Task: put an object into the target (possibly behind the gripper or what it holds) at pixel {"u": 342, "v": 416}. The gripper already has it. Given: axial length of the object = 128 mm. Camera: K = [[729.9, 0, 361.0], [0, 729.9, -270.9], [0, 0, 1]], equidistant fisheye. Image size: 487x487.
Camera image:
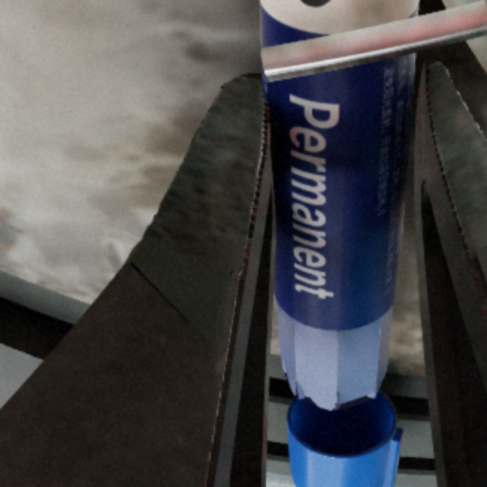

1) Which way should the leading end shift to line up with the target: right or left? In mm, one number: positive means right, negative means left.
1.6
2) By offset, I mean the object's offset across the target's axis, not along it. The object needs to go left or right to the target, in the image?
Right
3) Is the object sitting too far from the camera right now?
Yes
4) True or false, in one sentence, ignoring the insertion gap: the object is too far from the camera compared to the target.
True, it is too far from the camera.
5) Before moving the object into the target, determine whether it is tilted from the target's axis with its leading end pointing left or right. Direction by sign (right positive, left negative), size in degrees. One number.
1
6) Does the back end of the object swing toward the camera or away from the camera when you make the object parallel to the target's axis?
away
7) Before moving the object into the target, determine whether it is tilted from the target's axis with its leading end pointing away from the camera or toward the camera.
away
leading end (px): (335, 372)
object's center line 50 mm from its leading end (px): (337, 191)
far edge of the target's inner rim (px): (343, 380)
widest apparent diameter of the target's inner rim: 102 px
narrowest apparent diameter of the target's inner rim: 73 px
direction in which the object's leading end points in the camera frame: [-0.03, 0.99, 0.12]
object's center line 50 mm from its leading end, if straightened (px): (341, 179)
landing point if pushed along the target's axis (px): (333, 410)
